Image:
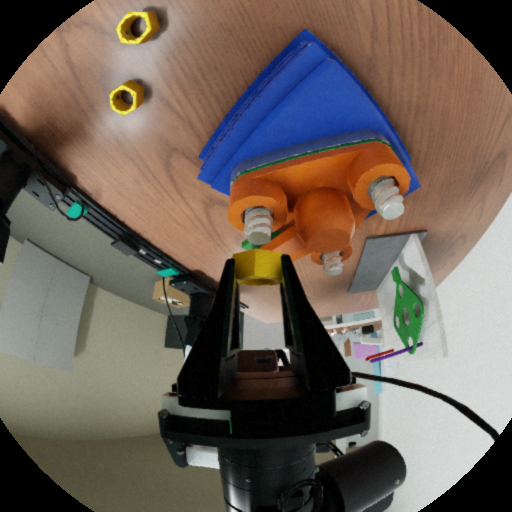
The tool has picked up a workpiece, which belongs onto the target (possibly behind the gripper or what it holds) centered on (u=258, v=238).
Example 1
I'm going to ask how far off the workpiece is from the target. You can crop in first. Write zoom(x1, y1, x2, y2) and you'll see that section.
zoom(220, 200, 320, 300)
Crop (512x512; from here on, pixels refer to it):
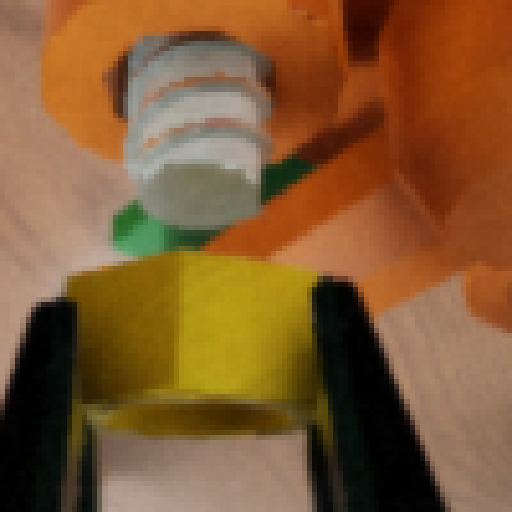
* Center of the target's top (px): (198,198)
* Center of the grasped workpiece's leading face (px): (197,292)
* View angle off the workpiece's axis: 73 deg
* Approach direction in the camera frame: [0.01, -0.87, 0.49]
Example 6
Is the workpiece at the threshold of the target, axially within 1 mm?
No
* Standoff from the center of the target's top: 13.8 mm
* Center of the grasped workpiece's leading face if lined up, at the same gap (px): (198,291)
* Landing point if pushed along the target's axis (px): (197,199)
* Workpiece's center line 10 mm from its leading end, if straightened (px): (197,366)
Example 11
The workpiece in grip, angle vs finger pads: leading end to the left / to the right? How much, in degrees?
3 deg right
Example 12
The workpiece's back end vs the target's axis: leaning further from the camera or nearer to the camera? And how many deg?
12 deg further
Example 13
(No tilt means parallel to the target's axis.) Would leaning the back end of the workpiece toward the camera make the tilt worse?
No
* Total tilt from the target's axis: 12 deg
